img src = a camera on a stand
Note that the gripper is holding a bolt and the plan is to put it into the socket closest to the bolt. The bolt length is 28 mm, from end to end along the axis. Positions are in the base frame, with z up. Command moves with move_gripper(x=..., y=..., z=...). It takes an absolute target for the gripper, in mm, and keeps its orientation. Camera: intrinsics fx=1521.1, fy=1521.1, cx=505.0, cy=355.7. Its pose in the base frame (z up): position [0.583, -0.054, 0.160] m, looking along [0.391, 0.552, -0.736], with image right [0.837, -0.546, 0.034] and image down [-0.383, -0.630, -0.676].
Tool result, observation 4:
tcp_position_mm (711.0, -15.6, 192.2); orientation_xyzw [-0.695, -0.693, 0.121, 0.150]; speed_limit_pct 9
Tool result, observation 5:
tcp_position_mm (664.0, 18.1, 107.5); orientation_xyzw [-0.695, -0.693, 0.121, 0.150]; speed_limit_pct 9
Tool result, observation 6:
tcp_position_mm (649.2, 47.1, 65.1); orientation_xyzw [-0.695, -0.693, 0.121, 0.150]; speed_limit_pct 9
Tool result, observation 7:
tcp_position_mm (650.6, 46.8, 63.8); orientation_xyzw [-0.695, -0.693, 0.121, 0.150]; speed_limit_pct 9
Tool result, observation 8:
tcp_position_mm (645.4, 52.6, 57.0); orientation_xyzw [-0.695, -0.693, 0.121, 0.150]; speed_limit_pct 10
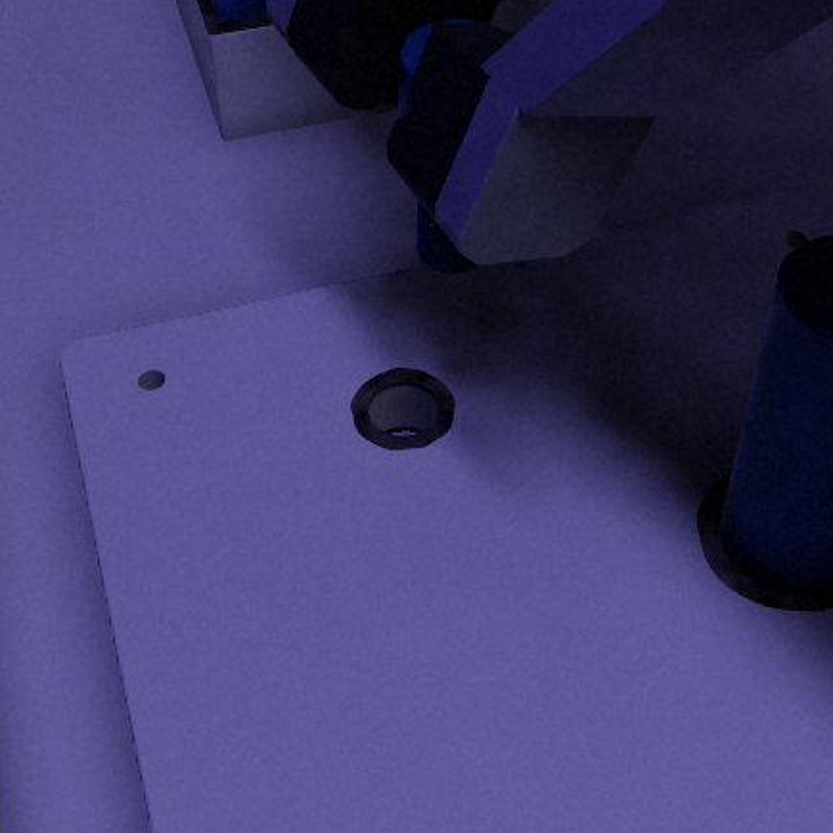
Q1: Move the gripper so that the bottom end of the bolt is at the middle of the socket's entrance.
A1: move_gripper(x=638.7, y=52.6, z=33.3)
